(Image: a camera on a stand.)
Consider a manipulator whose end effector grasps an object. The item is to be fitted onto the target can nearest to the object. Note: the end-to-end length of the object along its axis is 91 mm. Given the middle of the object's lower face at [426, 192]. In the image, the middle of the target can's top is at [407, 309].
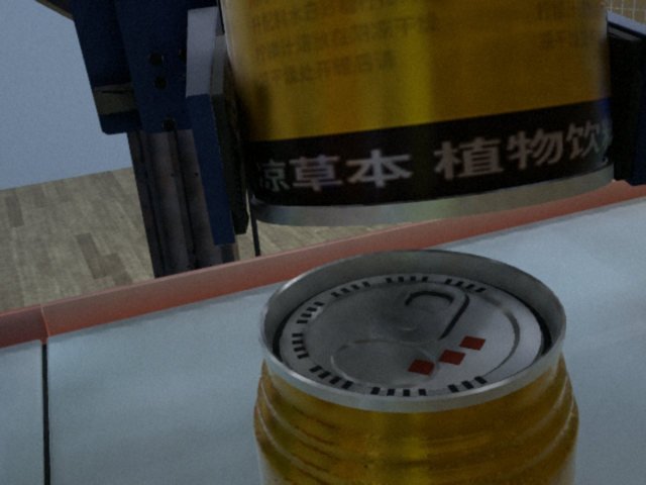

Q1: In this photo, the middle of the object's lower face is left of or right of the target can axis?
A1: right

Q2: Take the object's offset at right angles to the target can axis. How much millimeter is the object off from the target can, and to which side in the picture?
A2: 4.4 mm to the right

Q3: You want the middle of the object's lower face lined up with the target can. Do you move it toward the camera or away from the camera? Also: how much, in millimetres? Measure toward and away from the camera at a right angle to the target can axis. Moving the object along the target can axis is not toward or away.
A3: toward, 3.8 mm

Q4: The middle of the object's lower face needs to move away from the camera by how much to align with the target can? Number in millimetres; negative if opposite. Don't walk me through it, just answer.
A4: -3.8

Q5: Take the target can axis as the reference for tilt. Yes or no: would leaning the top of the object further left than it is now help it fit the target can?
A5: no

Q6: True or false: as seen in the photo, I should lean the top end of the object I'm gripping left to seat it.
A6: False

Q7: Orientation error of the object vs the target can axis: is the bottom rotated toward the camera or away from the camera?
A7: toward

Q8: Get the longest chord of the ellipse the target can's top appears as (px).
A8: 310 px

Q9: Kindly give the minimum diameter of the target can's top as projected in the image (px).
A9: 151 px

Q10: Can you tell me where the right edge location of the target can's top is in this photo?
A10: [564, 305]

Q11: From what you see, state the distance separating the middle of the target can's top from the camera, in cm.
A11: 14.1 cm

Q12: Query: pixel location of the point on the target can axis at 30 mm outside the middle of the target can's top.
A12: [401, 160]

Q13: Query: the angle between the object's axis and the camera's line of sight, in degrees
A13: 83 degrees

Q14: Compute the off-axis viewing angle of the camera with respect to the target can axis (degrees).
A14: 61 degrees

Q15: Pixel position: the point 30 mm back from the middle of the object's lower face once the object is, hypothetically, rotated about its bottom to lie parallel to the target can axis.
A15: [421, 26]

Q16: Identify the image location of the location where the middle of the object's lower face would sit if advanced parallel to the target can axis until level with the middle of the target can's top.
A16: [429, 299]
